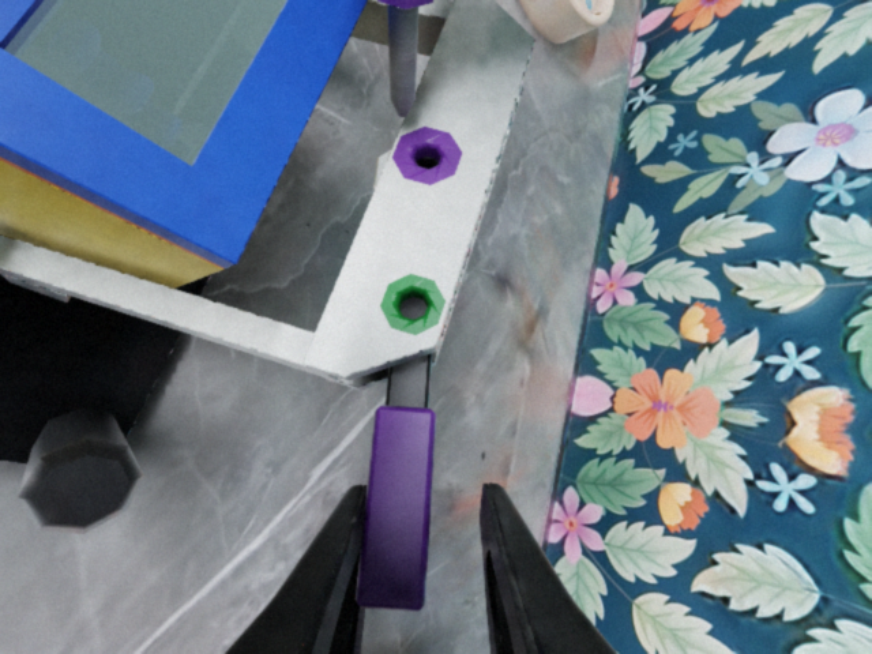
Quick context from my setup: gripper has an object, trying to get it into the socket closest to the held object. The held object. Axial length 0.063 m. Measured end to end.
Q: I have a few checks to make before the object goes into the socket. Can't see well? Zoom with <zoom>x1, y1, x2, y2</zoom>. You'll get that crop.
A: <zoom>280, 0, 530, 250</zoom>
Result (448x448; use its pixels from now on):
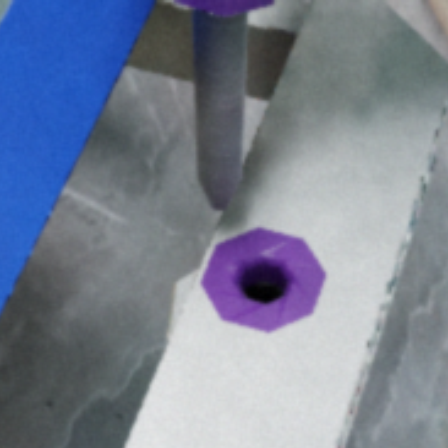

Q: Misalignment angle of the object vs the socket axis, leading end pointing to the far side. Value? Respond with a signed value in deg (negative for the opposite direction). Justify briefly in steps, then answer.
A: Leading end at (219, 205)
20 mm back along its center line: (220, 56)
If it were straight, that would be at (206, 64)
The difference has a component of 8.6 px to the far side
At about 6.62 px/mm, that's 8.6 / 6.62 = 1.3 mm
Its rear end leans asin(1.3 / 20) = 4° that way, so its leading end points to the near side
Final answer: -4

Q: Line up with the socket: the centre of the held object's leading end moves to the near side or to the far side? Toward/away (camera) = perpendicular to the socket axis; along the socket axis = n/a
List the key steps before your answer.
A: Leading end at (219, 205), socket at (263, 278)
Gap along the axis ≈ 6.1 mm
Pushed straight in, it lands at (222, 238)
Its miss has a component of 42.1 px to the far side
Scale that way ≈ 5.68 px/mm
Offset = 42.1 / 5.68 = 7.4 mm
Final answer: Near side

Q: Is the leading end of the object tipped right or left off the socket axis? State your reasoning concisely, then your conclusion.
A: Leading end at (219, 205)
20 mm back along its center line: (220, 56)
If it were straight, that would be at (206, 64)
The difference has a component of 13.5 px right
At about 8.86 px/mm, that's 13.5 / 8.86 = 1.5 mm
Its rear end leans asin(1.5 / 20) = 4° that way, so its leading end points left
Final answer: Left

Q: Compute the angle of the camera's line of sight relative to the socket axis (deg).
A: 40°

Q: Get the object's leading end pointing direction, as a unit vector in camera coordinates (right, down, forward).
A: [-0.08, 0.35, 0.93]
